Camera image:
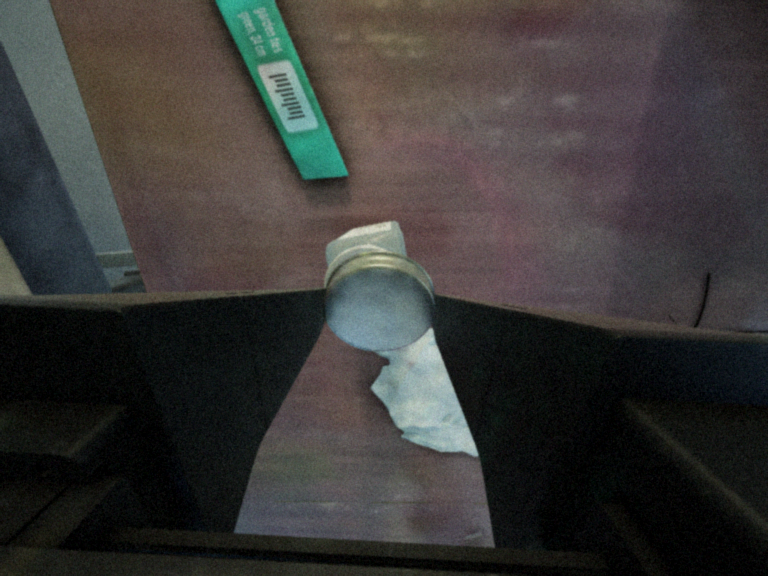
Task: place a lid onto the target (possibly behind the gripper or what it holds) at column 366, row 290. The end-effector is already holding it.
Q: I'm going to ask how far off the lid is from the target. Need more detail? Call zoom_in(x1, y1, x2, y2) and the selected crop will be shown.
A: zoom_in(290, 210, 520, 440)
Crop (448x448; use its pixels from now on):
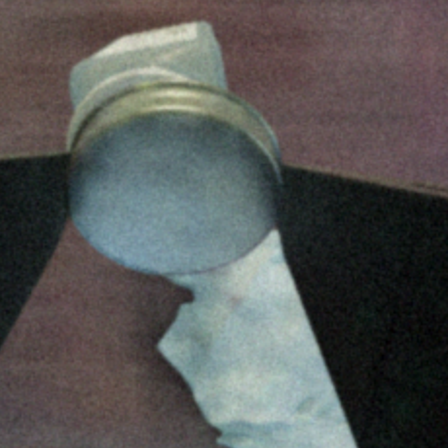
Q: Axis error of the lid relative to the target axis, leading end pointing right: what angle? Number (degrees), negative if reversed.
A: -3
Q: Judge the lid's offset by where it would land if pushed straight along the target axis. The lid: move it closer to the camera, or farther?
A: Farther
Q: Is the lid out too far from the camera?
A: No
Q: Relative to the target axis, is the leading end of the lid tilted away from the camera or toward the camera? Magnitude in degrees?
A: Toward, 16 deg
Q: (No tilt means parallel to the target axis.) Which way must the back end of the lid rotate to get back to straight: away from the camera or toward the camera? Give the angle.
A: Toward the camera, 16°
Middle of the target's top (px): (148,157)
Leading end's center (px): (175,171)
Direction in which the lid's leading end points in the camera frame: [0.02, -0.57, 0.82]
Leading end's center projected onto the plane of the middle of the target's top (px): (177,157)
